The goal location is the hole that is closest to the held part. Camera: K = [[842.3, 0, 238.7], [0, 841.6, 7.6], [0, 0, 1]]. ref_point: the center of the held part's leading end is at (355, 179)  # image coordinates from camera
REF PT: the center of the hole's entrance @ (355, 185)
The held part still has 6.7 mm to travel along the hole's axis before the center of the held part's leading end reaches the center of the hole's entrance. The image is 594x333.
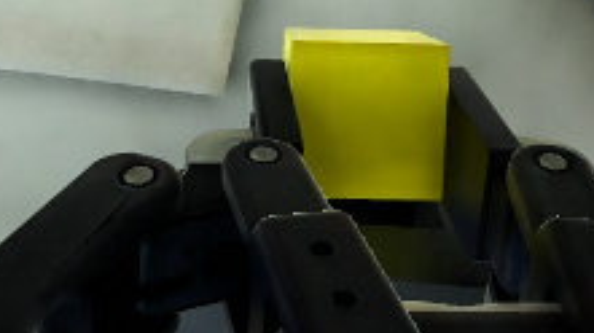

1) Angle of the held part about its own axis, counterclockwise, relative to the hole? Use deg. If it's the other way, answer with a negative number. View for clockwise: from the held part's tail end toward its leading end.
2

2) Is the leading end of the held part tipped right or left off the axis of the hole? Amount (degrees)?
3 degrees right

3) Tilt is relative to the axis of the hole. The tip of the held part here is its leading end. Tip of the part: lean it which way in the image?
Left

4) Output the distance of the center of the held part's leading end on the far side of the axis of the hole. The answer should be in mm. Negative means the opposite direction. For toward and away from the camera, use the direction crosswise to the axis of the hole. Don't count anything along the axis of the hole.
-10.7

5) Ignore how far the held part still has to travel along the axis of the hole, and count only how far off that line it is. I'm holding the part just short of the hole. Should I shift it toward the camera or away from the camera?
I should shift it away from the camera.

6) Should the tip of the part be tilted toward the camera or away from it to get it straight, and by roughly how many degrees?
Away from the camera, 12°

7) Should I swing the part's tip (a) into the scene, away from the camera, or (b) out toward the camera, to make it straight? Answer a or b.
a
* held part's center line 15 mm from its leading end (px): (358, 106)
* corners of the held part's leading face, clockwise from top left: (279, 159), (413, 163), (445, 203), (285, 197)
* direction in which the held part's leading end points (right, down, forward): [-0.03, 1.00, 0.06]
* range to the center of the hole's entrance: 18.9 cm
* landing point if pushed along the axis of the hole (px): (352, 208)
